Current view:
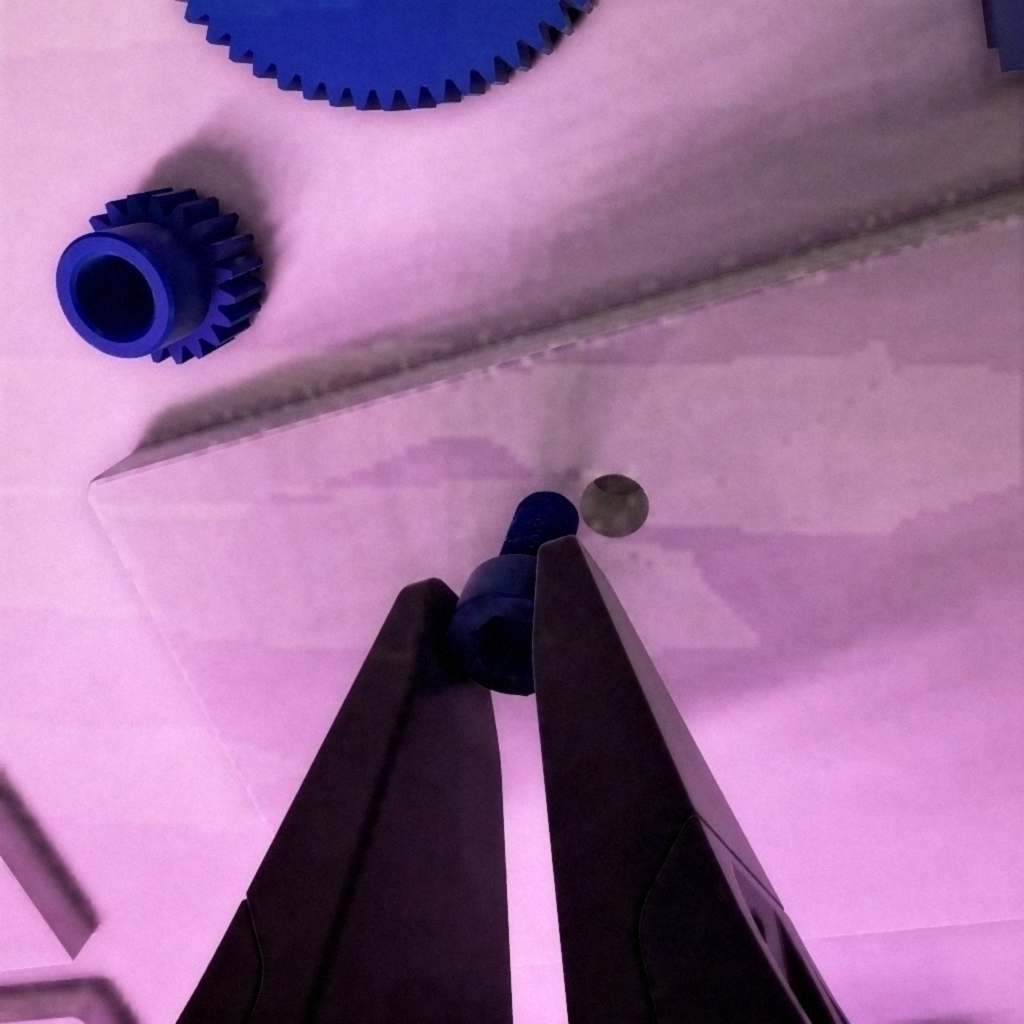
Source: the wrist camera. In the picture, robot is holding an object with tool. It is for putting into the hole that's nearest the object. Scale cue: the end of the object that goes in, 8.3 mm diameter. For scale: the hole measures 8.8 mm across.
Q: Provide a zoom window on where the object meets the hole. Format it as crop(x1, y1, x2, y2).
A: crop(400, 440, 670, 710)
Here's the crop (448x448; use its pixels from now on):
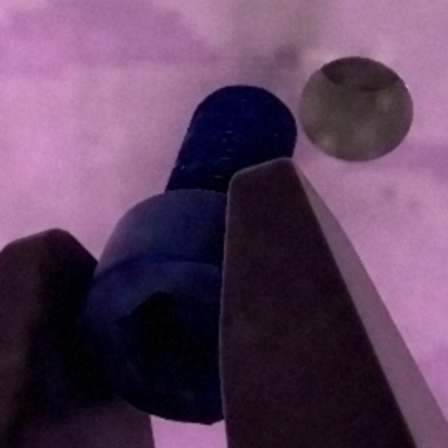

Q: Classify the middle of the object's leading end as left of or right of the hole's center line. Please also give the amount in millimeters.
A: left, 8.2 mm

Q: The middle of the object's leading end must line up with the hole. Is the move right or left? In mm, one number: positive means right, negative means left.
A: 8.2

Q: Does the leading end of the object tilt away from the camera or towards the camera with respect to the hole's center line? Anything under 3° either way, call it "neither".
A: neither

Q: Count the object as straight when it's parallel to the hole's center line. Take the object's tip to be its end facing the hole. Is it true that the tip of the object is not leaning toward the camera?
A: No

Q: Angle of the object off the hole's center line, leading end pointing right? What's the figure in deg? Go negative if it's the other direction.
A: 1

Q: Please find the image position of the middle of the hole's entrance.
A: [355, 110]

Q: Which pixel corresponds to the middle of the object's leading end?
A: [244, 129]

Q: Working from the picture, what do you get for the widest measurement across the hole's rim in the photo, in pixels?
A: 112 px

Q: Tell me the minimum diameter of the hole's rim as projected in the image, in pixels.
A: 100 px

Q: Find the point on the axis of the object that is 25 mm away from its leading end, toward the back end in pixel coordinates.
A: [184, 309]

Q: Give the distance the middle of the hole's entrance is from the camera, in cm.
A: 11.9 cm

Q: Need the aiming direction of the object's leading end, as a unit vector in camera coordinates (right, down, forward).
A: [0.19, -0.45, 0.87]

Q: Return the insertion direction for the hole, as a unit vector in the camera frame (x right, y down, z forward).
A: [0.16, -0.42, 0.90]

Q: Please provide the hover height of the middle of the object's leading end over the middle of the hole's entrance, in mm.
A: 5.3 mm

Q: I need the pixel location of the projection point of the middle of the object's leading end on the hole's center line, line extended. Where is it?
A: [351, 139]

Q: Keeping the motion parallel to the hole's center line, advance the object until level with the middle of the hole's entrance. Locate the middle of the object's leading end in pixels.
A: [252, 101]
